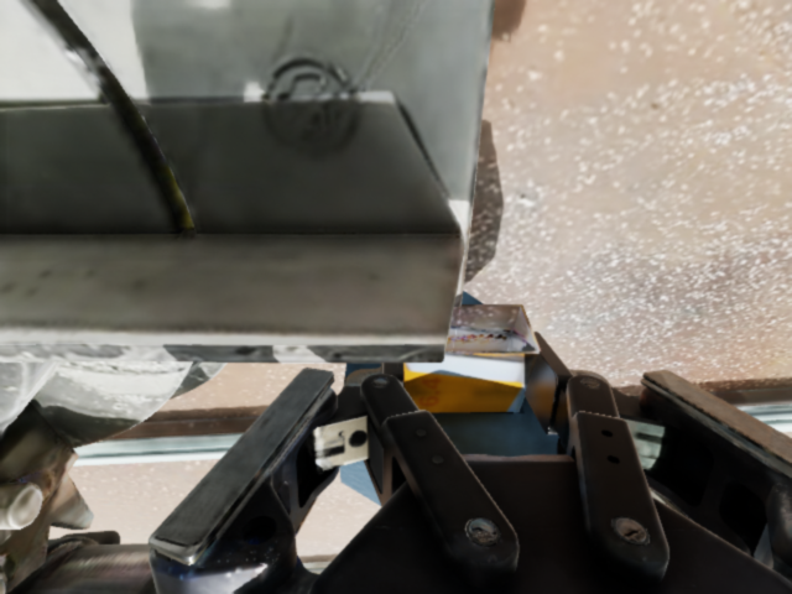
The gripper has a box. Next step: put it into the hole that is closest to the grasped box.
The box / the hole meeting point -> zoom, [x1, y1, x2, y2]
[350, 250, 580, 480]
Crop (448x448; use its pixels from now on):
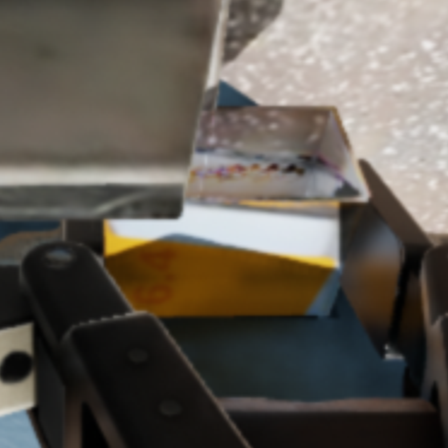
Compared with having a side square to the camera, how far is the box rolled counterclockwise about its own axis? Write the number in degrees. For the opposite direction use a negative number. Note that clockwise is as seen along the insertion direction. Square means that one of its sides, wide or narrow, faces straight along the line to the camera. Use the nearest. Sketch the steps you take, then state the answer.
Across its leading end, its midline runs from (87, 265) to (314, 264)
Square to the camera, that would run from (91, 239) to (317, 292)
So it's rolled about 17° counterclockwise
Final answer: +17
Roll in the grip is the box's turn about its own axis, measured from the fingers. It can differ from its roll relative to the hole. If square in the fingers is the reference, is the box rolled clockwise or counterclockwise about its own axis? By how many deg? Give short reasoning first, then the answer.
Across its leading end, its midline runs from (87, 265) to (314, 264)
Square in the fingers, that would run from (87, 263) to (315, 266)
So it's rolled about 2° counterclockwise
Final answer: 2° counterclockwise
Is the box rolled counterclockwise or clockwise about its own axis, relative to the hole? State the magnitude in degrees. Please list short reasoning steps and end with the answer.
Across its leading end, its midline runs from (87, 265) to (314, 264)
Matched to the hole, that would run from (87, 262) to (315, 268)
So it's rolled about 2° counterclockwise
Final answer: 2° counterclockwise
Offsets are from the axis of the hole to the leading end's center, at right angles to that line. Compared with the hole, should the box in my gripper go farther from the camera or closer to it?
It should go farther from the camera.
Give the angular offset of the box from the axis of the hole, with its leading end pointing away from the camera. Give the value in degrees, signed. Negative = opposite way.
+3
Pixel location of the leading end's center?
(201, 265)
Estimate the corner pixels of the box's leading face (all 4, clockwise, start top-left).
(85, 219), (300, 219), (329, 314), (89, 317)
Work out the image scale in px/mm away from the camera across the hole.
3.4
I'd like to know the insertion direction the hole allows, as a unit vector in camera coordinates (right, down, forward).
[-0.03, 0.80, 0.60]
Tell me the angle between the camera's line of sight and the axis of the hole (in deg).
42
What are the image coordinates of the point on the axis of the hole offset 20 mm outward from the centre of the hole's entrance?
(210, 192)
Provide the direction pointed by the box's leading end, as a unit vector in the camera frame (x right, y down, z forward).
[-0.04, 0.76, 0.65]
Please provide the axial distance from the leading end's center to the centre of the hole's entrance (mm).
1.0
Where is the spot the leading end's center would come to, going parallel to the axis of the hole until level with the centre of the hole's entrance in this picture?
(201, 268)
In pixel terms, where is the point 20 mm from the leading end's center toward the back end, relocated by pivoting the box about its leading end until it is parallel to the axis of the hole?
(212, 198)
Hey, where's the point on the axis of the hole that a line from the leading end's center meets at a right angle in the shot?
(200, 255)
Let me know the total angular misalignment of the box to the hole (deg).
3
